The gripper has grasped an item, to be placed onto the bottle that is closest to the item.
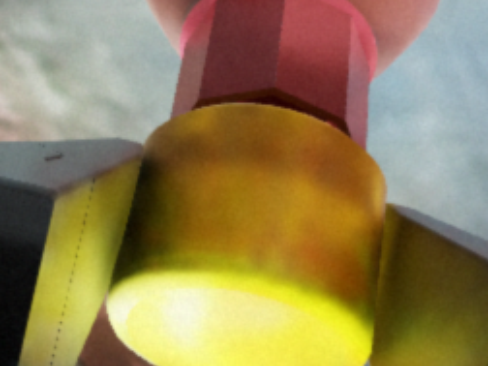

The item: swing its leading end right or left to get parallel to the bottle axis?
Left
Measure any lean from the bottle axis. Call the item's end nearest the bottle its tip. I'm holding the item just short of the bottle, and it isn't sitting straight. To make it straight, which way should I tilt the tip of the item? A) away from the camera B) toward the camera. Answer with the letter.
A
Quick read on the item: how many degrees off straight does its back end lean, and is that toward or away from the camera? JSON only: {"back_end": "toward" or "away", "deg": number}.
{"back_end": "away", "deg": 12}
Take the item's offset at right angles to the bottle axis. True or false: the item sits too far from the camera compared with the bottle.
False
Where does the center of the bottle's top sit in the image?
(264, 161)
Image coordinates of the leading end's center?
(264, 167)
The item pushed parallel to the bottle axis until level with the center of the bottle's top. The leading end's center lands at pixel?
(267, 140)
